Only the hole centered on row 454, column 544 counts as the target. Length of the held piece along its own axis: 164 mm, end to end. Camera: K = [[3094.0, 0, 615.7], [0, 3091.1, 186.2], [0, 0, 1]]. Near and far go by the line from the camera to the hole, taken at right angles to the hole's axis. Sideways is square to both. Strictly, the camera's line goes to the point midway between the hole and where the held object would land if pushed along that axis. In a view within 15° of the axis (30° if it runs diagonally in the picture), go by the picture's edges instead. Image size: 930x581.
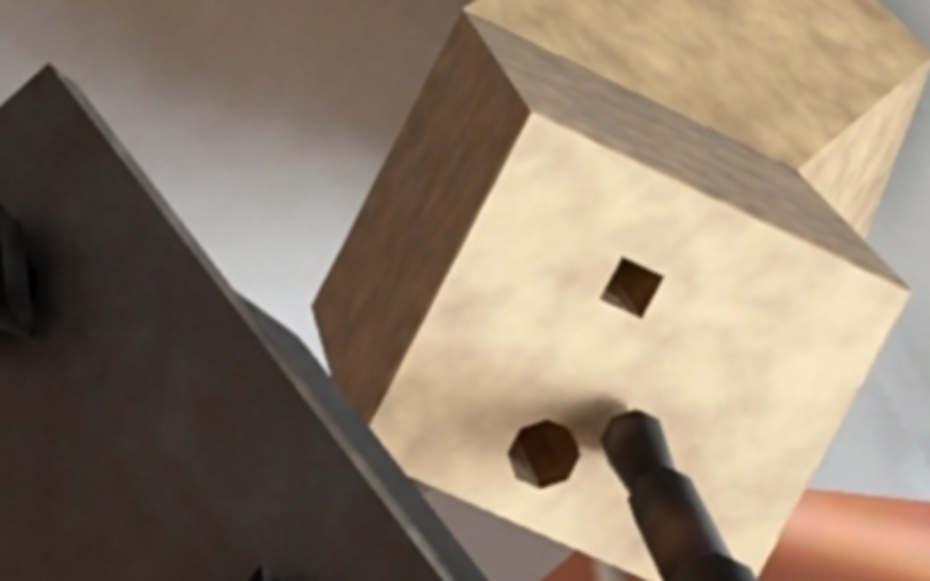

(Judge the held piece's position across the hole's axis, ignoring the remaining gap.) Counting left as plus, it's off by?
-9 mm

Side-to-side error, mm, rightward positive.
9 mm

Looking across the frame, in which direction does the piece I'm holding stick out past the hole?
To the right.

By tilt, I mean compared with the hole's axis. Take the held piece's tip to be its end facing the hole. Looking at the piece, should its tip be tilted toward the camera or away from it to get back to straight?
toward

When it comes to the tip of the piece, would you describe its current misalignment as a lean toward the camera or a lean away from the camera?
Away

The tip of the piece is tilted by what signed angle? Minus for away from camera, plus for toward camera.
-2°
